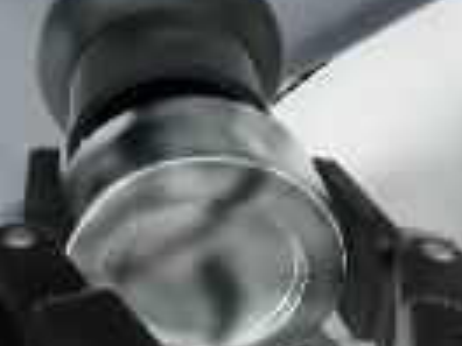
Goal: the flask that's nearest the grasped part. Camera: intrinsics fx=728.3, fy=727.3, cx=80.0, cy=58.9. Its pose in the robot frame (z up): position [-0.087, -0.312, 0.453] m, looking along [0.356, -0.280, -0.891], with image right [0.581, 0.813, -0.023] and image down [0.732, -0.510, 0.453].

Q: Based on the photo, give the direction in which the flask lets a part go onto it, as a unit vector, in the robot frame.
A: [0.00, 0.00, -1.00]

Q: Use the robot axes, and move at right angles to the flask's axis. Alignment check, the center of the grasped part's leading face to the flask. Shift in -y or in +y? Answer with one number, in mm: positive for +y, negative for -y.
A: 1.0

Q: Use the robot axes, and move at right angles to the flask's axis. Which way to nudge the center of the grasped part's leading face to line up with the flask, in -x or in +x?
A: -x

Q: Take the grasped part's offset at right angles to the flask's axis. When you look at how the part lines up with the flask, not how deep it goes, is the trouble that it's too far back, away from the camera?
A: Yes

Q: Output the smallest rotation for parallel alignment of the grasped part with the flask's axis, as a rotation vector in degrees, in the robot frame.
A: [2, -1, 0]

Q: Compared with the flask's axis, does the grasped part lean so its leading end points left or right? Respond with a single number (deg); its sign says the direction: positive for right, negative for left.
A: -3

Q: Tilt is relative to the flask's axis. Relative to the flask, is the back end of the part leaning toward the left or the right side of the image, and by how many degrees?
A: Toward the right side, 3 degrees

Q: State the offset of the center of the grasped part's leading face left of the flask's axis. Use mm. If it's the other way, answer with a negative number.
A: -1.0

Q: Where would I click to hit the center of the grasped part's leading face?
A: (185, 208)

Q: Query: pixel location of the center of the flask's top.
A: (172, 158)

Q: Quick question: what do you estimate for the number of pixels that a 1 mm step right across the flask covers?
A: 4.3

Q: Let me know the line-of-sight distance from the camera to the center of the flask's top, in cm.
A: 17.2 cm

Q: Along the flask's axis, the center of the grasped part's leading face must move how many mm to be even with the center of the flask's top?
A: 12.6 mm

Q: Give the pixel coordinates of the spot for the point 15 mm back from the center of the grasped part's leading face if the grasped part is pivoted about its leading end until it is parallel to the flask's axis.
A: (193, 255)

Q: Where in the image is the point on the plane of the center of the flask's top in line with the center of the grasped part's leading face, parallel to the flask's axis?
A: (179, 174)
